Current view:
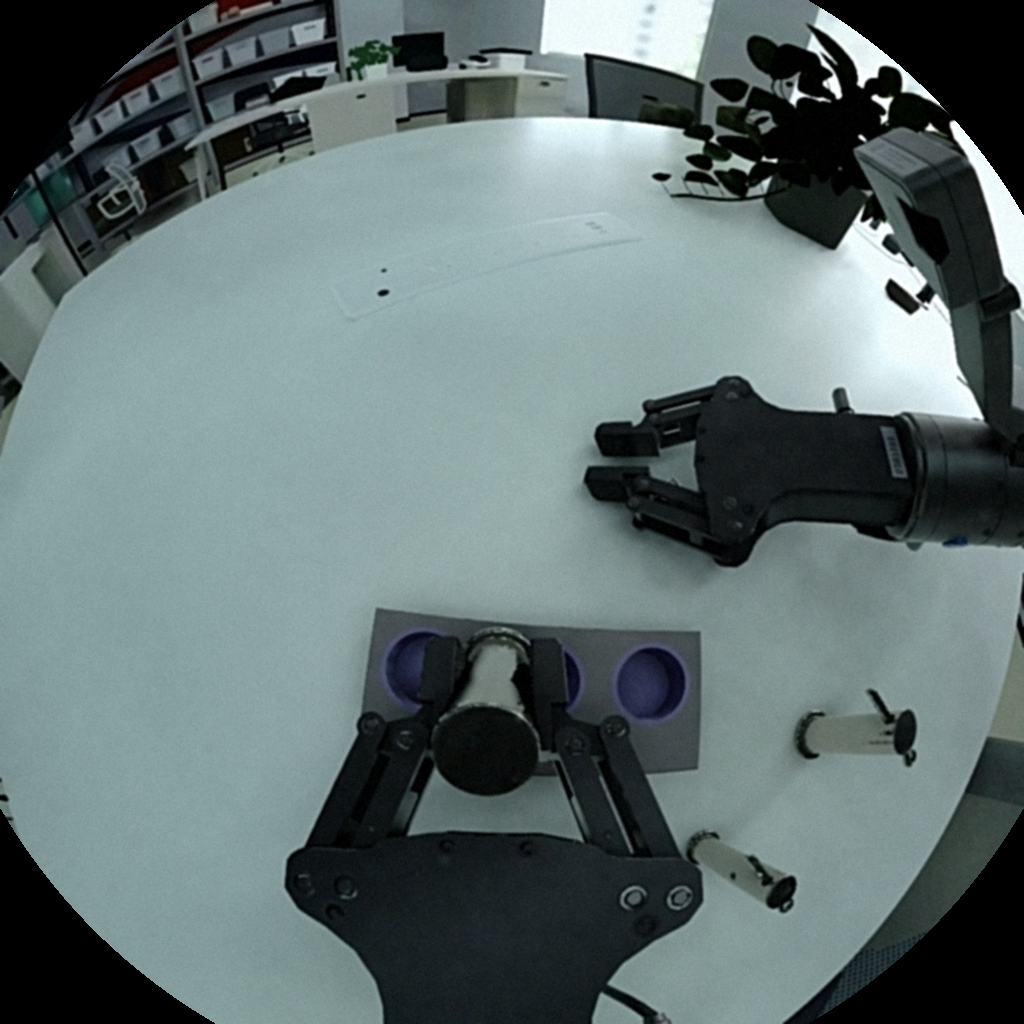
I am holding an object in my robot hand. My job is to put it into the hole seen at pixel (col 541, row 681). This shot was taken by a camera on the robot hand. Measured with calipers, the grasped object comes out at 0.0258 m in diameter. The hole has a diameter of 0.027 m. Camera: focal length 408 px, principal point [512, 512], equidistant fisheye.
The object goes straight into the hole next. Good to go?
No. Tilt the object's tail end 3.2° right and 18.2° up in the image, pivoting on its leading end. Move the object 14.7 mm right and 5.5 mm down in the image. Then guide it straight in.

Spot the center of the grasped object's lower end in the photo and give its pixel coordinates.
[498, 664]

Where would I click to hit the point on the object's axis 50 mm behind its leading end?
[489, 722]

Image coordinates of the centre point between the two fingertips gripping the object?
[496, 640]

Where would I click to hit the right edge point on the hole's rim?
[580, 680]

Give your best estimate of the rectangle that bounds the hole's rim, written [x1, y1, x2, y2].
[502, 643, 579, 719]

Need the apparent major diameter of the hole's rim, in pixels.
78 px

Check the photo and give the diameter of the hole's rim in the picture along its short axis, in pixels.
76 px

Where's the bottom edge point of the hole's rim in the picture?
[541, 719]

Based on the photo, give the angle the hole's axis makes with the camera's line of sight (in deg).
7.0°

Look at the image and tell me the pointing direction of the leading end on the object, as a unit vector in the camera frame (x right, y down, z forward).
[0.01, 0.12, 0.99]

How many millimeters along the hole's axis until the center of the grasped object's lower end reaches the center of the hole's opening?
Can't tell exactly when looking along the axis: probably 0 to 15 mm. A look from the side would settle it.

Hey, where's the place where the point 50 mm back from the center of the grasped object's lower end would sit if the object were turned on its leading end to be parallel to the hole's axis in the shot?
[503, 650]

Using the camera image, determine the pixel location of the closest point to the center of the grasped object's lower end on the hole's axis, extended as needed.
[543, 681]

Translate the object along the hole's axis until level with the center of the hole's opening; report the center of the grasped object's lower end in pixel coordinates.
[498, 665]
